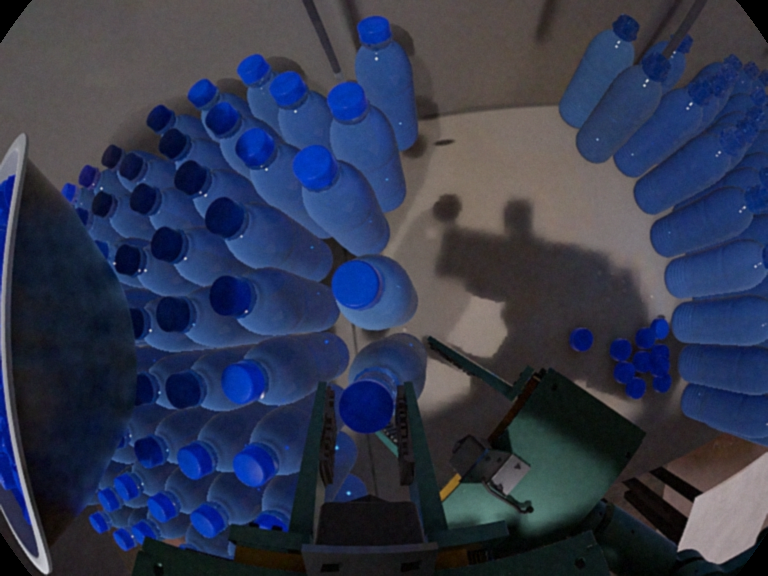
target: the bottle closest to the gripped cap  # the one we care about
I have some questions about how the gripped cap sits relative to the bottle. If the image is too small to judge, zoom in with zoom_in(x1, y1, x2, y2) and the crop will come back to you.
zoom_in(320, 340, 420, 440)
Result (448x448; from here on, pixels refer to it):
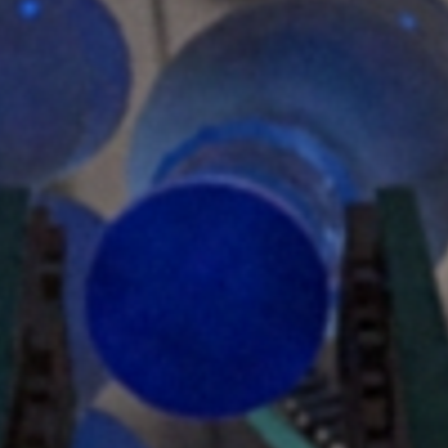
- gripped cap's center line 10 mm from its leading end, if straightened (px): (190, 312)
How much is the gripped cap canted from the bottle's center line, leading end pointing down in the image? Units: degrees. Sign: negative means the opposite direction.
9
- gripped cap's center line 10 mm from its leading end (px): (207, 300)
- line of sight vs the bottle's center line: 18°
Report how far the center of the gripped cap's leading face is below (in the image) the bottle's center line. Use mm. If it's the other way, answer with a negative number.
3
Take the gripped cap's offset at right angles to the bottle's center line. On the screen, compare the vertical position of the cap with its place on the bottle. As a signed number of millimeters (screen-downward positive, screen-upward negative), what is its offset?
+3 mm
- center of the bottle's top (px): (232, 256)
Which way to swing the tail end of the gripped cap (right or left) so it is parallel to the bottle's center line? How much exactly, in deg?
left, 11°
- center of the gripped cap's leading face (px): (207, 290)
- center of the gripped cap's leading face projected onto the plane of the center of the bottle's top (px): (217, 277)
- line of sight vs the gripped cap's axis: 7°
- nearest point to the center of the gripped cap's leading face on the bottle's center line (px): (222, 268)
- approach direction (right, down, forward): [0.14, 0.10, 0.98]
